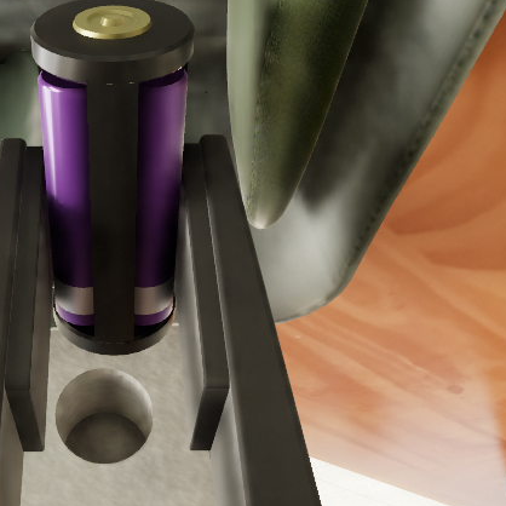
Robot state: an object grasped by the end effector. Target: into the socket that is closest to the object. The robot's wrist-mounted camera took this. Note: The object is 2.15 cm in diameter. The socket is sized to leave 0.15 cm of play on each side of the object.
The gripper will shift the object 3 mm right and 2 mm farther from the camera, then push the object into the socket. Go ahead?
Not yet. That move goes the wrong way. Tilt the object's tail end 17° closer to the camera, pivoting on its leading end. Move the object 3 mm left and 2 mm farther from the camera. Then guide it straight in.
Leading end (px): (114, 311)
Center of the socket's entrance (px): (104, 414)
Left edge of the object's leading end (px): (53, 313)
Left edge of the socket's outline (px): (54, 415)
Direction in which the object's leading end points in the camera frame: [0.03, 0.79, 0.61]
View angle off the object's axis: 45°
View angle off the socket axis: 20°
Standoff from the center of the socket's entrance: 57 mm
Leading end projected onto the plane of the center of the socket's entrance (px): (115, 421)
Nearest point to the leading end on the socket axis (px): (98, 302)
